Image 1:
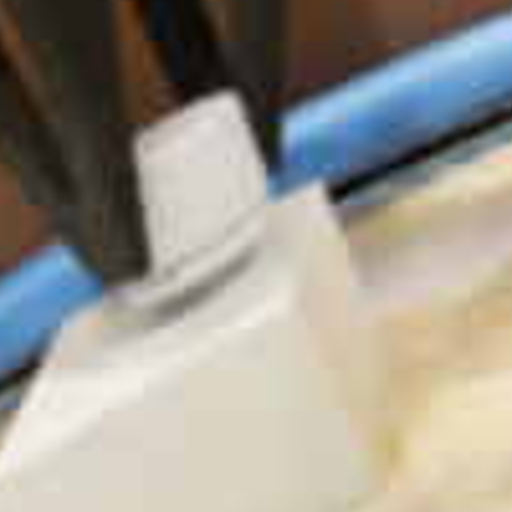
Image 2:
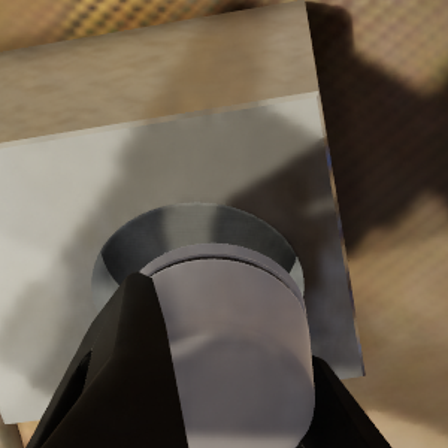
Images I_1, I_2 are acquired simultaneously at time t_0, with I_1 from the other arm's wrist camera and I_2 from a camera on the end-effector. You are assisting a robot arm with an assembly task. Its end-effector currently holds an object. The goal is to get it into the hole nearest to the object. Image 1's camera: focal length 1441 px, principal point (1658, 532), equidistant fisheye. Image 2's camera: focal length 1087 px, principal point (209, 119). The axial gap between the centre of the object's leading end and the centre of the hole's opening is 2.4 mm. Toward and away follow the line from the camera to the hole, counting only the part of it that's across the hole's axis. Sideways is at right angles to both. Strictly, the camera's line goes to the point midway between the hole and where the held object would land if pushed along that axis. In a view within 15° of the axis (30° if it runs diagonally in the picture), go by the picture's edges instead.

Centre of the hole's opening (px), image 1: (186, 284)
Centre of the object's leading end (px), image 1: (202, 256)
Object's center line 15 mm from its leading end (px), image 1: (169, 173)
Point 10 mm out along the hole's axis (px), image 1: (164, 229)
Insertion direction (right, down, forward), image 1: [-0.02, 0.79, 0.62]
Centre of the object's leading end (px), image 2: (213, 316)
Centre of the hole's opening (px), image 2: (197, 289)
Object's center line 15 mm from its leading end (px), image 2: (212, 380)
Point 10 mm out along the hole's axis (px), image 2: (196, 330)
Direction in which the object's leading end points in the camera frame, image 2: [0.02, -0.51, 0.86]
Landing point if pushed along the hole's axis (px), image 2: (213, 306)
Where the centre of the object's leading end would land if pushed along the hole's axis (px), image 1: (208, 269)
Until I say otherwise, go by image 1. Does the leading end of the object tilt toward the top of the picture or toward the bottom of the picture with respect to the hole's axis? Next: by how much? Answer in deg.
1° up
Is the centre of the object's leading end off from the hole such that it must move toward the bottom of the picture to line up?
Yes
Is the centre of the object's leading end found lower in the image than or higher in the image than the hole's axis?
Higher
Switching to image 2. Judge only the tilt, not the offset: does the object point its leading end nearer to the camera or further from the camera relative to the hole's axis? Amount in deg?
1° further
